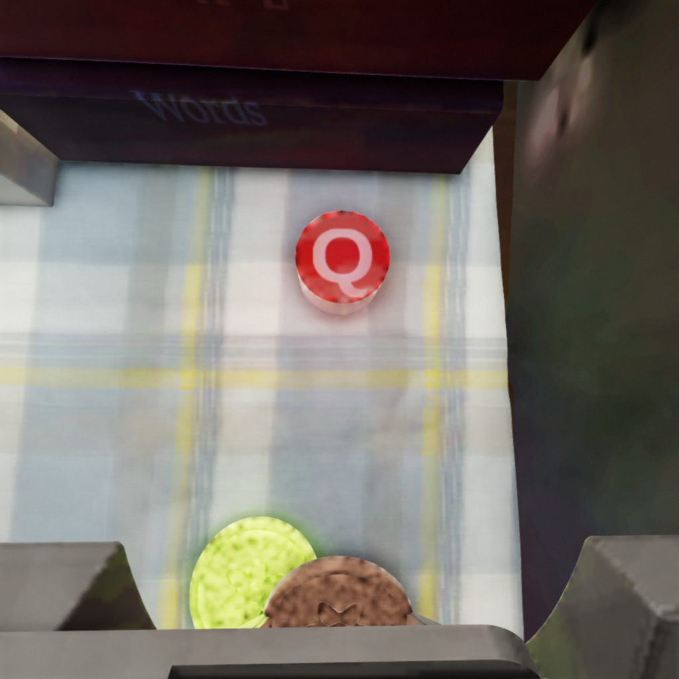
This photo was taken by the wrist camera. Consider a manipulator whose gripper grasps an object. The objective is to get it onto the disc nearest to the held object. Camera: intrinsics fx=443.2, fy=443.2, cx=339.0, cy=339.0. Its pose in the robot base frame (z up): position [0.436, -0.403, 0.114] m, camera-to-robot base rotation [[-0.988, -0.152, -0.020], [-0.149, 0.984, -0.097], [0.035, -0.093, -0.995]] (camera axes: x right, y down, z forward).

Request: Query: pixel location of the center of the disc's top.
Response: [253, 593]
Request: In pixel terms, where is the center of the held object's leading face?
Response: [338, 618]
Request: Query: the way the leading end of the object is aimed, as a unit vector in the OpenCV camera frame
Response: [-0.04, -0.11, 0.99]
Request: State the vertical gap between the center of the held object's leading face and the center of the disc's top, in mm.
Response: 6.8 mm
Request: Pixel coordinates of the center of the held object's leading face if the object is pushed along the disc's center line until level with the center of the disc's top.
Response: [337, 607]
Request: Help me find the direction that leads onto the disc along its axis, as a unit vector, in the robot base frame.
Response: [0.00, 0.00, -1.00]
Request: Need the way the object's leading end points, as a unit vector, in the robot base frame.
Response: [0.04, -0.20, -0.98]
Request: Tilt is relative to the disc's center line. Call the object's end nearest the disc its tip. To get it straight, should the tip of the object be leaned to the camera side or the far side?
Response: Lean it 12° to the far side.
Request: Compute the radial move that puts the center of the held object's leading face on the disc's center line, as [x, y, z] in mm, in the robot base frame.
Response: [28.5, -0.7, 0.0]
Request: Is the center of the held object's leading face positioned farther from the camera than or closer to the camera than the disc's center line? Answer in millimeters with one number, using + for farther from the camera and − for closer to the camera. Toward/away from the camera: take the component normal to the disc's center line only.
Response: 1.4
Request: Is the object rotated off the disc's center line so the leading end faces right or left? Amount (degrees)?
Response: Left, 2 degrees
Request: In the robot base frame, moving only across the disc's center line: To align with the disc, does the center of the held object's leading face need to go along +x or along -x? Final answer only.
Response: +x
